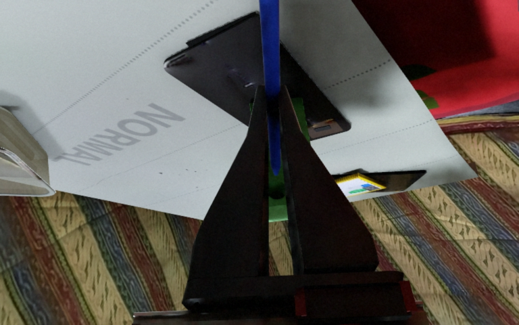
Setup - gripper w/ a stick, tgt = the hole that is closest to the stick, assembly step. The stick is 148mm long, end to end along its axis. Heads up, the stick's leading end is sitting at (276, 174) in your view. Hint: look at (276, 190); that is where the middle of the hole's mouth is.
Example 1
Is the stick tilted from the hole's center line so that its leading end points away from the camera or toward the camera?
toward
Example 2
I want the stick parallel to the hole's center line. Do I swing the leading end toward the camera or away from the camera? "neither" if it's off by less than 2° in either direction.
away
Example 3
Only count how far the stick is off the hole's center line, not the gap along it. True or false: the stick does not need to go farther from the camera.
True
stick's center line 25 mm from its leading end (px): (275, 153)
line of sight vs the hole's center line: 17°
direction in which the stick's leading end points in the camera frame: [0.06, 0.49, 0.87]
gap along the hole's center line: 3.6 mm
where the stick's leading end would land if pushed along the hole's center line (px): (276, 176)
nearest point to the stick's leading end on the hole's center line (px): (276, 188)
